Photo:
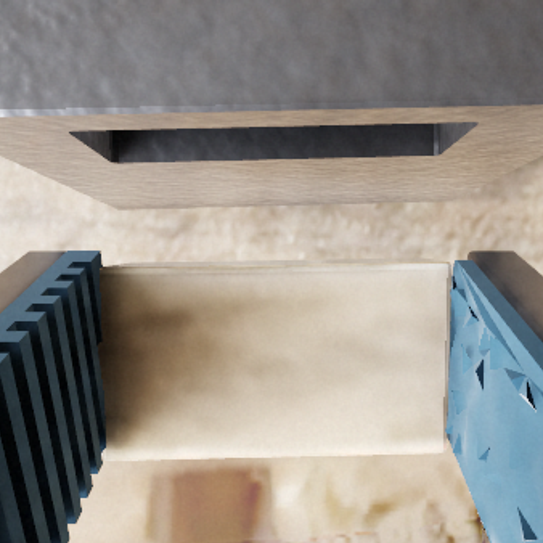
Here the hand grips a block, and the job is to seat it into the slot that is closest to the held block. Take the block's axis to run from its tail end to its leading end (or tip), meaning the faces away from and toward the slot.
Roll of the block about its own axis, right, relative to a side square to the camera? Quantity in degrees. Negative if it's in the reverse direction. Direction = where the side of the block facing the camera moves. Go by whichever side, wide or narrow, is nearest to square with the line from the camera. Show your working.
Across its leading end, its midline runs from (110, 264) to (439, 257)
Square to the camera, that would run from (108, 265) to (437, 257)
So it's rolled about 3° left
Answer: -3

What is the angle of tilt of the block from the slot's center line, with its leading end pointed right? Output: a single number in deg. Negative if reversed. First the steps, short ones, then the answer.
Leading end at (274, 261)
20 mm back along its center line: (278, 407)
If it were straight, that would be at (279, 410)
The difference has a component of 0.8 px left
At about 7.39 px/mm, that's 0.8 / 7.39 = 0.1 mm
Its tail end leans asin(0.1 / 20) = 0° that way
Answer: 0

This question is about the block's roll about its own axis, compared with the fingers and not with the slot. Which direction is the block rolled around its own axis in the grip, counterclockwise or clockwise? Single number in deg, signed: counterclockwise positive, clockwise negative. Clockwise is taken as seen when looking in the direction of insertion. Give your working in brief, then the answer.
Across its leading end, its midline runs from (110, 264) to (439, 257)
Square in the fingers, that would run from (109, 264) to (438, 257)
So it's rolled about 1° counterclockwise
Answer: 1

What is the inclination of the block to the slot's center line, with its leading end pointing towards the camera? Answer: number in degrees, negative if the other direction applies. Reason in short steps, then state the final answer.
If it were straight, the block would be seen about 88° from end-on
It's seen about 92° from end-on
Its tail end leans 92 - 88 = 4° away from the camera, so its leading end points towards the camera
Answer: 4

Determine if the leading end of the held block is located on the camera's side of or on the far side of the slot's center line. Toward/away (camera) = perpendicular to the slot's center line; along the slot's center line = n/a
far side

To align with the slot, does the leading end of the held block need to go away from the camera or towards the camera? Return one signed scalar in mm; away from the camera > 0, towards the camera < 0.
-3.0

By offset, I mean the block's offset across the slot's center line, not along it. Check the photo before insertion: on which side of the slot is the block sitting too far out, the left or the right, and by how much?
The left, 0.7 mm

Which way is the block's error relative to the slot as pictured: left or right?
Left

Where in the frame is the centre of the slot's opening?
(276, 144)

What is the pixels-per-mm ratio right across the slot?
7.9

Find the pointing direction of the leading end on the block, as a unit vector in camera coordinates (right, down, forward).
[-0.02, -0.99, -0.12]

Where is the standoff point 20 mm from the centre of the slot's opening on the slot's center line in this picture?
(281, 302)

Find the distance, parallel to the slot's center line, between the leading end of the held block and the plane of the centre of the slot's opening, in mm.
14.6 mm

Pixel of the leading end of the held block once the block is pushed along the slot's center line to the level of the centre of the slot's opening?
(271, 150)

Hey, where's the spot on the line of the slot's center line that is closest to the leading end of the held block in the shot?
(280, 259)

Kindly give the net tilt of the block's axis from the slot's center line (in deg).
5

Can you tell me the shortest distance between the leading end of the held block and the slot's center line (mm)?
3.0
